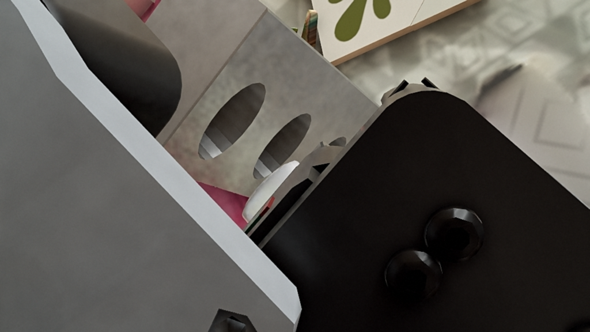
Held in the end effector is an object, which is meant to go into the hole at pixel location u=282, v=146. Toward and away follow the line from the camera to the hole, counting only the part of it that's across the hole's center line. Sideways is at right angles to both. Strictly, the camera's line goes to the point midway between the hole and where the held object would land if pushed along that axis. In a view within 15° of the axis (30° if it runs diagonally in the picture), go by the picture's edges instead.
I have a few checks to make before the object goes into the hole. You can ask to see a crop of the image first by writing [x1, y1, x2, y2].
[150, 40, 340, 230]
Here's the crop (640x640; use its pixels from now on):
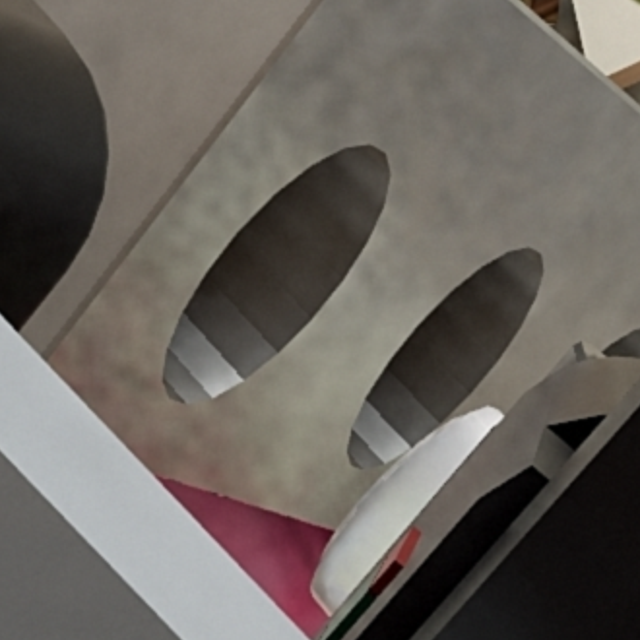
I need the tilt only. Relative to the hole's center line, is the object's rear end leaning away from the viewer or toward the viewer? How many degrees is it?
Away, 10°
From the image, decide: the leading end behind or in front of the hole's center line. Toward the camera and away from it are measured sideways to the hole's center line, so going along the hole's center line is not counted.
Behind
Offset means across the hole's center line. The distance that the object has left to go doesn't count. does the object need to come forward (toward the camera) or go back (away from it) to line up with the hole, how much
forward, 6 mm
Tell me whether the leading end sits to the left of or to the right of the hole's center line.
Left
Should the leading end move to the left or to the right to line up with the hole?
Right
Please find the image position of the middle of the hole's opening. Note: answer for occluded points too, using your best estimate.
(445, 360)
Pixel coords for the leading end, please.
(395, 493)
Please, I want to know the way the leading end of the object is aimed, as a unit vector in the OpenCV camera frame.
[-0.63, -0.68, 0.37]
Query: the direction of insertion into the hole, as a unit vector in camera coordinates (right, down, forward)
[-0.60, -0.61, 0.52]
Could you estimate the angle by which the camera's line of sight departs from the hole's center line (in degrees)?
56°
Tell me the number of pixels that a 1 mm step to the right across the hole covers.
10.7
